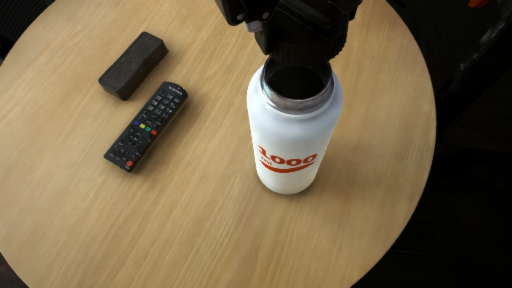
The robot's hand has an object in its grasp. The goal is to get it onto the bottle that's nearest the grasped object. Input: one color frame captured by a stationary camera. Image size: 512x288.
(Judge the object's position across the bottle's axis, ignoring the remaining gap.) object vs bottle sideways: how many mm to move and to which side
2.0 mm, left
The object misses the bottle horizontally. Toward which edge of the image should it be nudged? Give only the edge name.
left
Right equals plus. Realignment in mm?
-2.0 mm
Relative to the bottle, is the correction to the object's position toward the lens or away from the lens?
Toward the lens
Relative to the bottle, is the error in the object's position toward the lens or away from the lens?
Away from the lens
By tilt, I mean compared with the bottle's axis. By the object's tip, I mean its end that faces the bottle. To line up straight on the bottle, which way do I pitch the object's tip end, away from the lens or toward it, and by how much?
Away from the lens, 8°
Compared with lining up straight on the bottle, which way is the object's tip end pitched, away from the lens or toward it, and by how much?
Toward the lens, 8°
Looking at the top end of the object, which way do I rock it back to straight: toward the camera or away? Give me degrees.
Toward the camera, 8°
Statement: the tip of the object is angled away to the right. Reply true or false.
true
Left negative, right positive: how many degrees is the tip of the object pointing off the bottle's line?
5°
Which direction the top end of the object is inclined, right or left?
It is inclined to the left.
